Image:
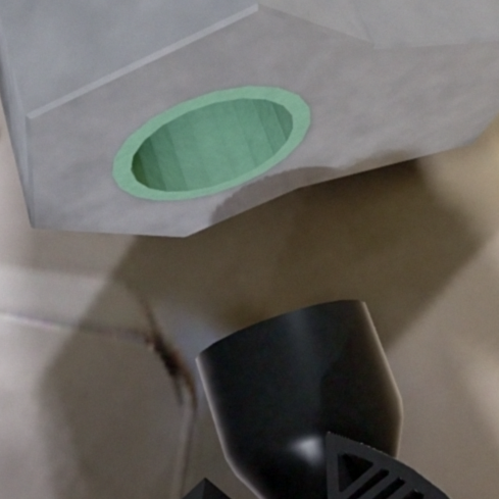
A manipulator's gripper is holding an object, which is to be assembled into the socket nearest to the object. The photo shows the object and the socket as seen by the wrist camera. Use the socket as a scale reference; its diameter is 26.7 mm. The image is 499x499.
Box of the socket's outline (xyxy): [130, 98, 293, 191]
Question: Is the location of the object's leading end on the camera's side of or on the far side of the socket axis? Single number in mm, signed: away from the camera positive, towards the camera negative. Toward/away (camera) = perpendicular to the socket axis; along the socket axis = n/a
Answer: 3.4
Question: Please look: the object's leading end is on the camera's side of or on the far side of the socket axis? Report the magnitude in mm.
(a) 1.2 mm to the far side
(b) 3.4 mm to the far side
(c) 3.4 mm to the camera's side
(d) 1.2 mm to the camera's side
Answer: b
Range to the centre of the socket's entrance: 13.1 cm
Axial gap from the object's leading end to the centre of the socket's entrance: 31.0 mm
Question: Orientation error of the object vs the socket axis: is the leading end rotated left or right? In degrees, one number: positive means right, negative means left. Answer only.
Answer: 1
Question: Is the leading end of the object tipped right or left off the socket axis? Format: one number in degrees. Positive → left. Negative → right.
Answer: -1
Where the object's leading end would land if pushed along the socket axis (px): (218, 156)
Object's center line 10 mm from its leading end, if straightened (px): (303, 398)
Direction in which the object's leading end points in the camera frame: [-0.30, -0.89, 0.33]
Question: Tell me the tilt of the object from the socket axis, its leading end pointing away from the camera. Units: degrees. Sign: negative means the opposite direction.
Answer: -3
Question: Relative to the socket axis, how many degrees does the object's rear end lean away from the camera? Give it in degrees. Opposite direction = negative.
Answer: 3
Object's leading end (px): (280, 333)
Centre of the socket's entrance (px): (213, 148)
